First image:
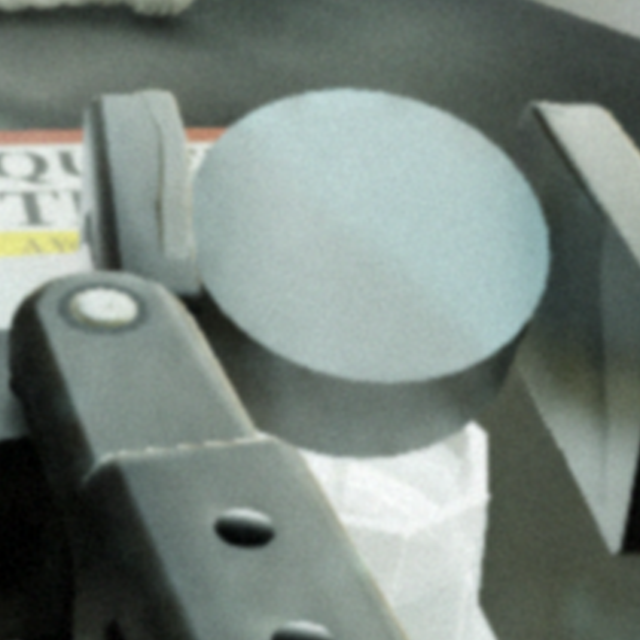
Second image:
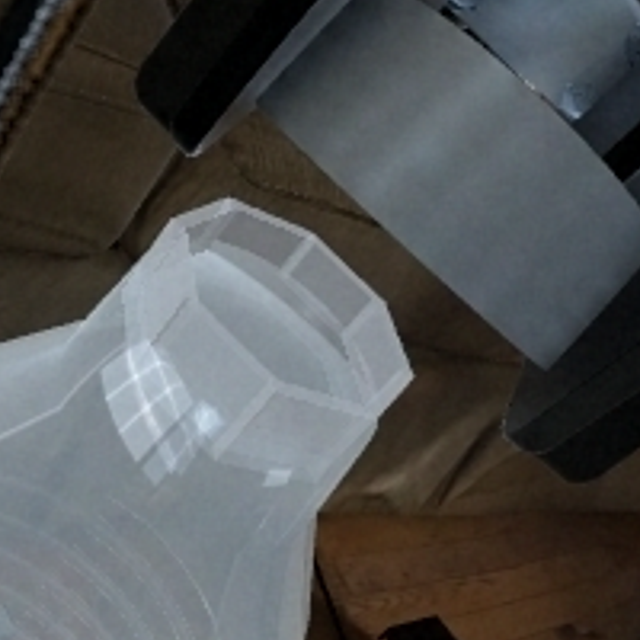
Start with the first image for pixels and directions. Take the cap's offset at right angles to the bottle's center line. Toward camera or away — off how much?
2 mm away from the camera.
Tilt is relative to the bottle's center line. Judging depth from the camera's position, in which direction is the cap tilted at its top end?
Toward the camera's position
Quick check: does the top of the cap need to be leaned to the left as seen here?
Yes.
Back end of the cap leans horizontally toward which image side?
Right
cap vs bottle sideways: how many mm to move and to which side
3 mm, right
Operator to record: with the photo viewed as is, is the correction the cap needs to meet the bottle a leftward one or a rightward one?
Rightward
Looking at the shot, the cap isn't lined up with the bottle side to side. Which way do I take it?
Right
